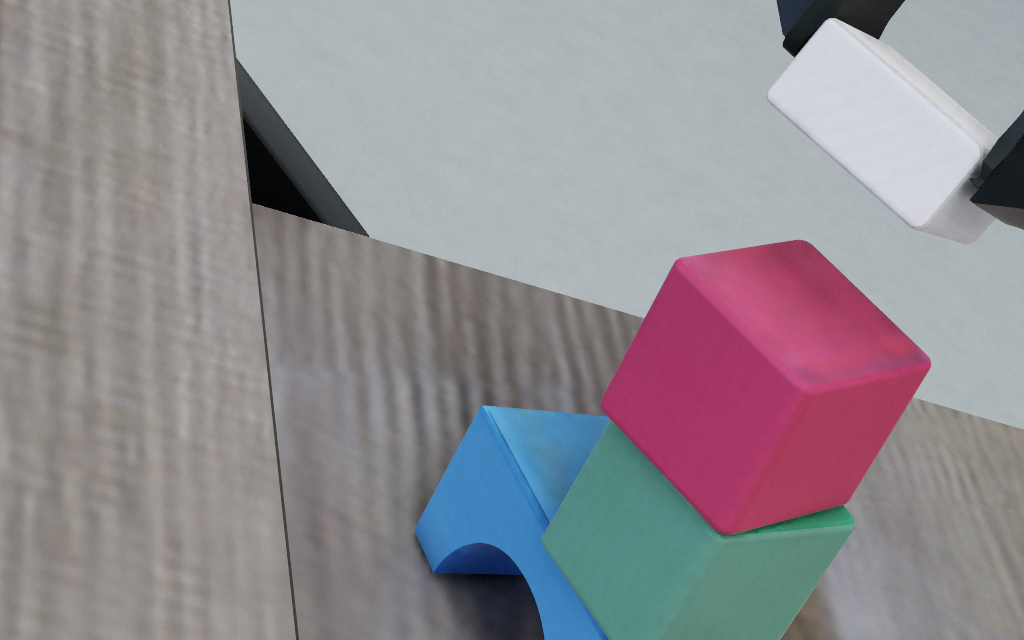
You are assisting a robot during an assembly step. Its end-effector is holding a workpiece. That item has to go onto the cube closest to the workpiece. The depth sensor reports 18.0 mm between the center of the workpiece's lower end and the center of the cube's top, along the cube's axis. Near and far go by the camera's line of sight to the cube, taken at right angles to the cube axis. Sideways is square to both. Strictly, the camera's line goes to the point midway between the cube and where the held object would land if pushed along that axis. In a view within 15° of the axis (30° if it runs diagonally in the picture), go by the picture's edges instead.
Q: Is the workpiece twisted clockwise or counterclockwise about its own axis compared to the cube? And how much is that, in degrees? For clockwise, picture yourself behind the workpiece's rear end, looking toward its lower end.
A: 10 degrees counterclockwise

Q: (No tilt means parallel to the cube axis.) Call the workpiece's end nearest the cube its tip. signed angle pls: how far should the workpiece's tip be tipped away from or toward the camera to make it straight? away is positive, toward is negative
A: +19°

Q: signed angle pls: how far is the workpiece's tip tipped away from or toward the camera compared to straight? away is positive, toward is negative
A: -19°

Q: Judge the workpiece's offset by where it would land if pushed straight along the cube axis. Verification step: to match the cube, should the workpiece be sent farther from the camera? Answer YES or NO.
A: NO

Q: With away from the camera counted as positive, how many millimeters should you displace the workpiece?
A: -10.3 mm

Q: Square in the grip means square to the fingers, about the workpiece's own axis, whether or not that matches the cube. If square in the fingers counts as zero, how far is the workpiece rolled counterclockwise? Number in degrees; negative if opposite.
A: 1

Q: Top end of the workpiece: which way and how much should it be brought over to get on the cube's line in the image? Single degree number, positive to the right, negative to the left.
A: -9°

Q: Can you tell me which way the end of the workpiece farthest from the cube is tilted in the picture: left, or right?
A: Right

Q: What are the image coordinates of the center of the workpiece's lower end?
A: (867, 175)

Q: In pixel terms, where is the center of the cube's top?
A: (809, 308)

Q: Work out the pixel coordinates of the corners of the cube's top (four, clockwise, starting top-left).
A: (675, 253), (808, 233), (939, 362), (809, 390)

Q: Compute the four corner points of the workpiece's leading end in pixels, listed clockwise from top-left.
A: (759, 96), (820, 119), (969, 250), (917, 235)

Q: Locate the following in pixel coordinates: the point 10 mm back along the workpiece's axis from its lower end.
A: (911, 121)

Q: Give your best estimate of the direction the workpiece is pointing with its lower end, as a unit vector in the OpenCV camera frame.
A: [-0.61, 0.76, 0.23]

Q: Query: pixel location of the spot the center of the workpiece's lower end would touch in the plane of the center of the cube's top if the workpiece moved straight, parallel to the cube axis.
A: (809, 270)
